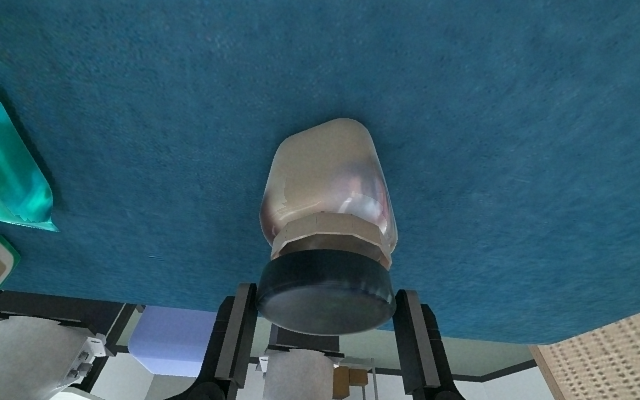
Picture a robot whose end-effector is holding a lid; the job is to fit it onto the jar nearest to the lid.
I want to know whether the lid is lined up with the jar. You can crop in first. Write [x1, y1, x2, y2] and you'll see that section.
[250, 110, 460, 320]
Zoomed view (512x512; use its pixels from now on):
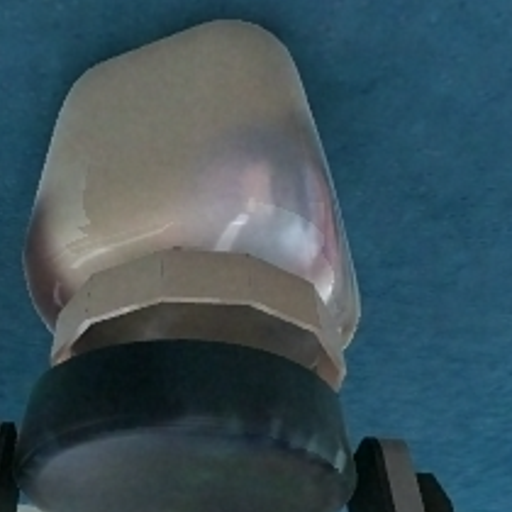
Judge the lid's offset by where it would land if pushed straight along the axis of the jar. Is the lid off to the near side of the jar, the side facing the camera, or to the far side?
far
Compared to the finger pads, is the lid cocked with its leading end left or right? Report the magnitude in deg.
0°
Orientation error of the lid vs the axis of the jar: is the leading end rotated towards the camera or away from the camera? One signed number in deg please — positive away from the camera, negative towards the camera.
-1
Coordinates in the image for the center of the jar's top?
[196, 386]
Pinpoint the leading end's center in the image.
[184, 429]
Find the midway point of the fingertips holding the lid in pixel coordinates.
[187, 449]
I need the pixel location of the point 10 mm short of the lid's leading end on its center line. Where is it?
[183, 477]
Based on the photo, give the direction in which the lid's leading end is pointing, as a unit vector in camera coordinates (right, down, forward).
[0.03, -0.72, 0.70]
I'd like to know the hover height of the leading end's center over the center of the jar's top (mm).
7.0 mm
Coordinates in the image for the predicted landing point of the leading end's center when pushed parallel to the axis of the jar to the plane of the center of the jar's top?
[184, 398]
